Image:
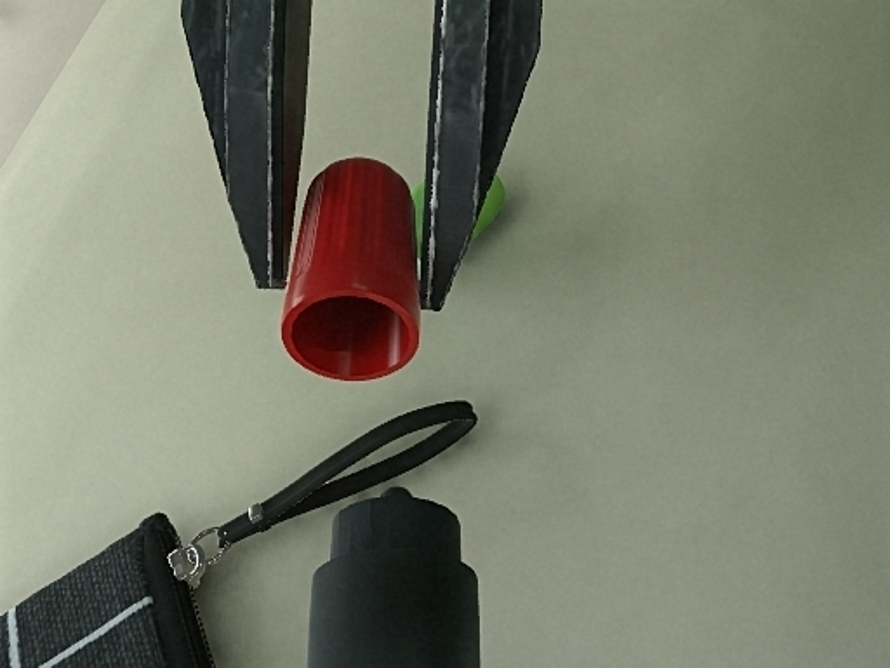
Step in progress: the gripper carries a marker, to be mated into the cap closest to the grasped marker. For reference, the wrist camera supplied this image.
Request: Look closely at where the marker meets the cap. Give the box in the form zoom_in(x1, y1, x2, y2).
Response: zoom_in(200, 198, 670, 668)
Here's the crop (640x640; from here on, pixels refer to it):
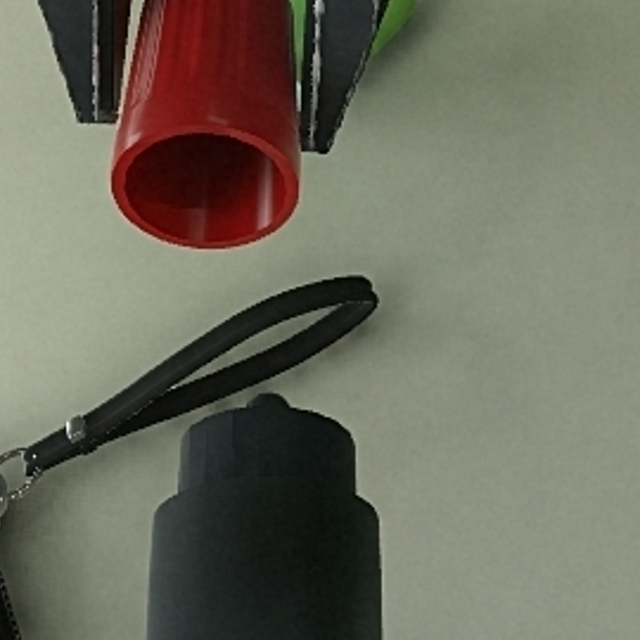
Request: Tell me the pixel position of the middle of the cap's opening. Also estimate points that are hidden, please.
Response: [205, 190]
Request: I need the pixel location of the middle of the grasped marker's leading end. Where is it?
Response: [268, 394]
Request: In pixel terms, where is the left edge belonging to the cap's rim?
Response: [123, 186]
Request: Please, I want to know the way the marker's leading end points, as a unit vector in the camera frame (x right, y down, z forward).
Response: [-0.02, -0.79, 0.62]
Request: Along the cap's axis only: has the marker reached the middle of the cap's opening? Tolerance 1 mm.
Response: no
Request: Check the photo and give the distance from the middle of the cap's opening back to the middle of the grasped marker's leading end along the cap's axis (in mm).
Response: 24 mm
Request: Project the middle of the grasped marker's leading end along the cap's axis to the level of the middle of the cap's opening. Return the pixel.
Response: [272, 194]
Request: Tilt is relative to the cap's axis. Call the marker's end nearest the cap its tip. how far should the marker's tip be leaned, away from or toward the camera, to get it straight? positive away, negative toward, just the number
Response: +4.6°
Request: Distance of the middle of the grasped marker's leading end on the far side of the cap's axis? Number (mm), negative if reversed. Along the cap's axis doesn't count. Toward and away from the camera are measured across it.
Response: 0
